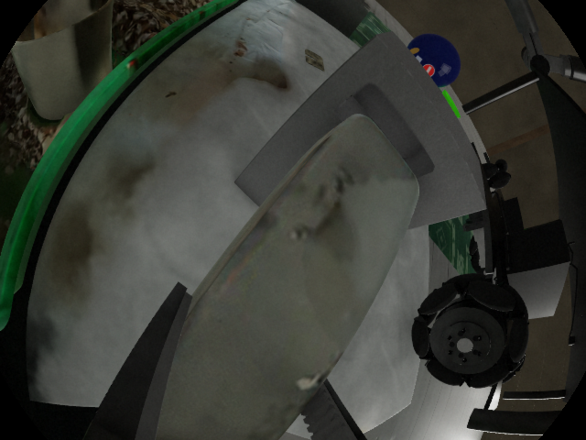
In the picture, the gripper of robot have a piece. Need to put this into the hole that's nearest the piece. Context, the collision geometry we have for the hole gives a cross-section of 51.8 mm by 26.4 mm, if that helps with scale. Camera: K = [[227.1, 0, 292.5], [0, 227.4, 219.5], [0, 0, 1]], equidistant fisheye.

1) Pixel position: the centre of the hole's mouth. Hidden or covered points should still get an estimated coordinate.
x=386, y=138

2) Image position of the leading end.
x=377, y=156

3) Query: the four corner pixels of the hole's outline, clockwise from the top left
x=332, y=111, x=371, y=79, x=437, y=169, x=395, y=186

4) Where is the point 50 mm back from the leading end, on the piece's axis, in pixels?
x=328, y=240

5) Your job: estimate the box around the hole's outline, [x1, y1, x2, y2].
[332, 79, 437, 186]

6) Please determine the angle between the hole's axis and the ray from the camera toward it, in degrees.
29.8 degrees

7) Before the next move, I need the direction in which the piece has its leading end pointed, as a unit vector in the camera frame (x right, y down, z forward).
[0.55, -0.76, 0.36]

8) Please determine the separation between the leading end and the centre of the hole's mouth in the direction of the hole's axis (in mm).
4.9 mm

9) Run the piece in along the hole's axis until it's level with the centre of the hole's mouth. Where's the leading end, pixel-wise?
x=379, y=151

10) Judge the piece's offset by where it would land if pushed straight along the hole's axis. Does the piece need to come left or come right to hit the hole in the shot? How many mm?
Right, 0.9 mm

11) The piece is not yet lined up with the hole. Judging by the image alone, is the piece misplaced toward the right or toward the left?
Toward the left

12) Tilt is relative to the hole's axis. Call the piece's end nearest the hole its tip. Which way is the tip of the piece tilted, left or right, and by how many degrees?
Right, 3.3 degrees

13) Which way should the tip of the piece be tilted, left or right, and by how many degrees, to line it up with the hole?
Left, 3.3 degrees

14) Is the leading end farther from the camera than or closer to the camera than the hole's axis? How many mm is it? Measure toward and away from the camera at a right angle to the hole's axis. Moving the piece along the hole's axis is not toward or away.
Farther, 8.6 mm

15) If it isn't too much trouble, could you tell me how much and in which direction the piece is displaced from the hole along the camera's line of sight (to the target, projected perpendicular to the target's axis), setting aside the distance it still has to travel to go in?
8.6 mm away from the camera

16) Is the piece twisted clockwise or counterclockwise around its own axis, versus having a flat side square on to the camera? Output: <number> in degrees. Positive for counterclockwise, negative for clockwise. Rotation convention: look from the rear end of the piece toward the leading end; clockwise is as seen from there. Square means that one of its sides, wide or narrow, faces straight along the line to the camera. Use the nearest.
-27.7

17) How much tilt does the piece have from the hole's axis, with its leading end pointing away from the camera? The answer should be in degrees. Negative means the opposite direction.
-8.6

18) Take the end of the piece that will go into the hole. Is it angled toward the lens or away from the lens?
Toward the lens
